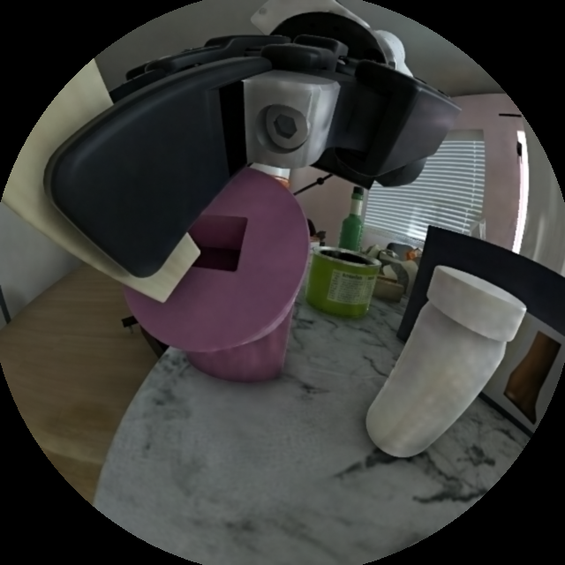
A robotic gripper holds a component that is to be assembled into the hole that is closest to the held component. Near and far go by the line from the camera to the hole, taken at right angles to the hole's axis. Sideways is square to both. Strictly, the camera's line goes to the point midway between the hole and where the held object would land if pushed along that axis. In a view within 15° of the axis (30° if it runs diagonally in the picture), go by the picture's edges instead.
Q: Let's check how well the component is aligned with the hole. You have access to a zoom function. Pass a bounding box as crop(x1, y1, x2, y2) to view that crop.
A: crop(60, 170, 250, 360)
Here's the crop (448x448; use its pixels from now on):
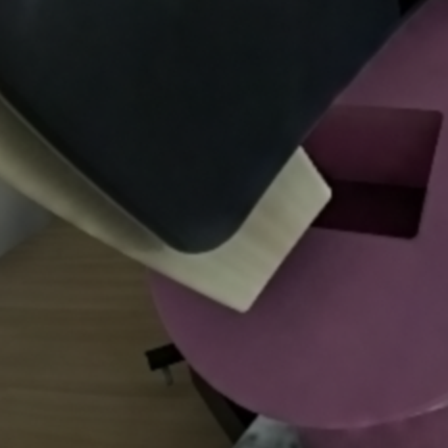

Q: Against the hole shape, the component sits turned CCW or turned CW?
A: CW

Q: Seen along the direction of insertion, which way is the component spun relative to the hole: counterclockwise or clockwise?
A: It's spun clockwise.

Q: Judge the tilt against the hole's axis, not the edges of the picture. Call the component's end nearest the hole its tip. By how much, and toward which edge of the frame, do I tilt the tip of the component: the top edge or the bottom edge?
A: 4° toward the top edge

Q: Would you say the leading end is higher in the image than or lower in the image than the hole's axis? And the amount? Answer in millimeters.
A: lower, 12.9 mm

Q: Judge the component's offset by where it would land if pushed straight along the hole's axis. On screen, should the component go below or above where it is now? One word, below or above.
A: above

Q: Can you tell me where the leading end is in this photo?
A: (220,197)

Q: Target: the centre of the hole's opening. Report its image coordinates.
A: (332,162)

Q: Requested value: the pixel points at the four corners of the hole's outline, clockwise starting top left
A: (270,103), (444,111), (416,240), (231,217)

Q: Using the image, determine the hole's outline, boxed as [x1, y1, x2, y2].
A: [231, 103, 444, 240]

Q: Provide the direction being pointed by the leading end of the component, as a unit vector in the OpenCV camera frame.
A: [-0.04, 0.31, 0.95]

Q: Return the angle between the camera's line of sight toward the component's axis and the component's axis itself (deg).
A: 42 degrees

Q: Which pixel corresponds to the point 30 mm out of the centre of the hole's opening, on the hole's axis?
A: (228,20)

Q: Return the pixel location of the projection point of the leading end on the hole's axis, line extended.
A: (292,108)

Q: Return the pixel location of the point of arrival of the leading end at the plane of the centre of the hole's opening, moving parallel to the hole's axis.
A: (275,236)
